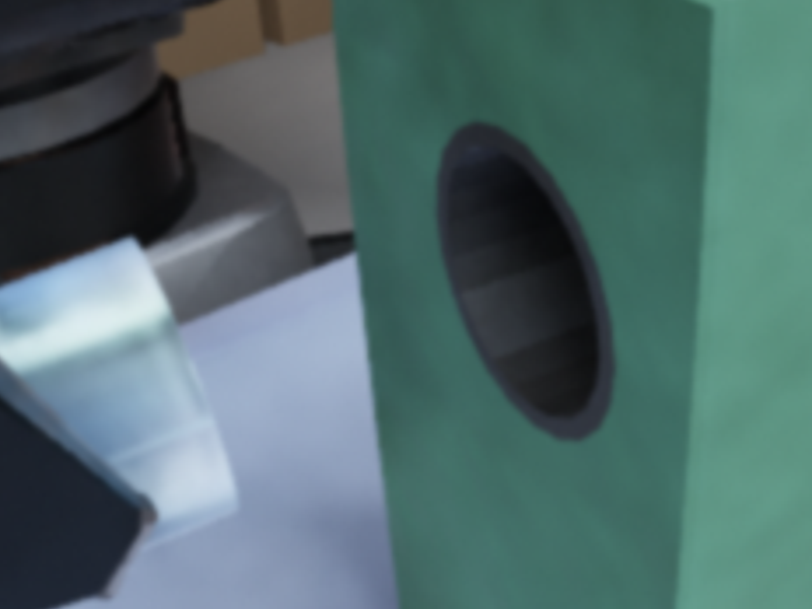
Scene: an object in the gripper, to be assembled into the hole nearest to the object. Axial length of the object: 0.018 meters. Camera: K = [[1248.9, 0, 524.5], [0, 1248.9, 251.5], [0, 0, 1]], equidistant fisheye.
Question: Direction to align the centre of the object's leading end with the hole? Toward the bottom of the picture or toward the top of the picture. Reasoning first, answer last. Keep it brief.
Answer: Leading end at (183, 373), hole at (516, 284)
Gap along the axis ≈ 22.8 mm
Pushed straight in, it lands at (514, 259)
Its miss has a component of 23.9 px toward the top of the picture
Scale that way ≈ 15.31 px/mm
Offset = 23.9 / 15.31 = 1.6 mm
So: down

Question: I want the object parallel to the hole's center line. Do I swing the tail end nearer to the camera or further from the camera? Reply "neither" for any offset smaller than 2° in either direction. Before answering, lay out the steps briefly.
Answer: If it were straight, the object would be seen about 80° from end-on
It's seen about 83° from end-on
Its tail end leans 83 - 80 = 3° further from the camera, so its leading end points nearer to the camera
So: nearer

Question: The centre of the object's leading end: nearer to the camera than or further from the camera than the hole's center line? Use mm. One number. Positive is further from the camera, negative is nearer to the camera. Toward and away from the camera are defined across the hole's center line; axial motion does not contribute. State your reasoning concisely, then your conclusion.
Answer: Leading end at (183, 373), hole at (516, 284)
Gap along the axis ≈ 22.8 mm
Pushed straight in, it lands at (514, 259)
Its miss has a component of 6.1 px nearer to the camera
Scale that way ≈ 6.6 px/mm
Offset = 6.1 / 6.6 = 0.9 mm
So: -0.9

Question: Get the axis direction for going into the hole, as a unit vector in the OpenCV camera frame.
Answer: [0.85, -0.29, 0.44]

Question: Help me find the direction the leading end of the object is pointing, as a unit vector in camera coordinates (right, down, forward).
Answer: [0.85, -0.34, 0.39]

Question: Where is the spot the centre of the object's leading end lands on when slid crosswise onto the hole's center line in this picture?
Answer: (190, 399)
